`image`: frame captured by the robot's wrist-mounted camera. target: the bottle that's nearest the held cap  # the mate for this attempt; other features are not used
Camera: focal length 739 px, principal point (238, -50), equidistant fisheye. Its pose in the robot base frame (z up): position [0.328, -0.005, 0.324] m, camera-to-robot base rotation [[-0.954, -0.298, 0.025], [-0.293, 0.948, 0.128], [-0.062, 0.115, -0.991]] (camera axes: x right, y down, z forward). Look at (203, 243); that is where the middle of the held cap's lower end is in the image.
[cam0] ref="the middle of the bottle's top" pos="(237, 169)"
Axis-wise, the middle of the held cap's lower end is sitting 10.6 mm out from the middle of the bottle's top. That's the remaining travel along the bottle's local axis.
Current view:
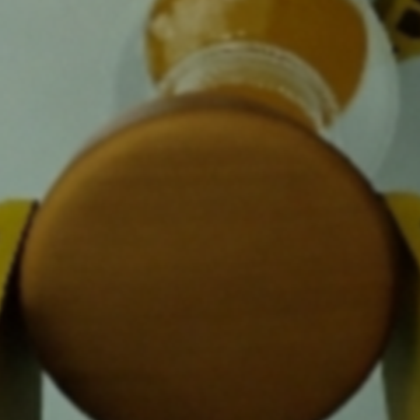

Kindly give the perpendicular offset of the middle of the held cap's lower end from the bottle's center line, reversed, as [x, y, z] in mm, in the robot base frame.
[-2.1, -9.5, 0.0]
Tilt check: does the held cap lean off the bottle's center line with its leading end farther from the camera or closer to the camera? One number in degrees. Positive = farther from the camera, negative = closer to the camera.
14
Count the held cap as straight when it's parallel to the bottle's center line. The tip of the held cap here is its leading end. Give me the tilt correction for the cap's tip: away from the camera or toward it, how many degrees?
Toward the camera, 14°
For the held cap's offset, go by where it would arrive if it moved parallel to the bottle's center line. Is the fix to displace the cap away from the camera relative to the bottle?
No
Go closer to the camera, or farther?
Closer.
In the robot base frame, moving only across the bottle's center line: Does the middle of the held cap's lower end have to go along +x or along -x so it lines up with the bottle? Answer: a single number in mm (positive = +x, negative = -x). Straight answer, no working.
-2.1
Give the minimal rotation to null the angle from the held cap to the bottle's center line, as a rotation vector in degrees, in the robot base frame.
[-15, 5, 0]
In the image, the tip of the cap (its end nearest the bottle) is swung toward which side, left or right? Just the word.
left
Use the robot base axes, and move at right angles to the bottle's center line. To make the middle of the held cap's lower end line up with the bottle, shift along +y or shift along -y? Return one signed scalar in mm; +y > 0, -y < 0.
-9.5
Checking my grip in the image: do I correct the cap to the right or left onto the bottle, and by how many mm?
Right, 3.2 mm
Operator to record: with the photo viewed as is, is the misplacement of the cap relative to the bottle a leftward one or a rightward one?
Leftward
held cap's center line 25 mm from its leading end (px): (214, 298)
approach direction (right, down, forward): [0.06, -0.12, 0.99]
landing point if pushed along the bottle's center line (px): (209, 213)
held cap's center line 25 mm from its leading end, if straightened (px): (183, 334)
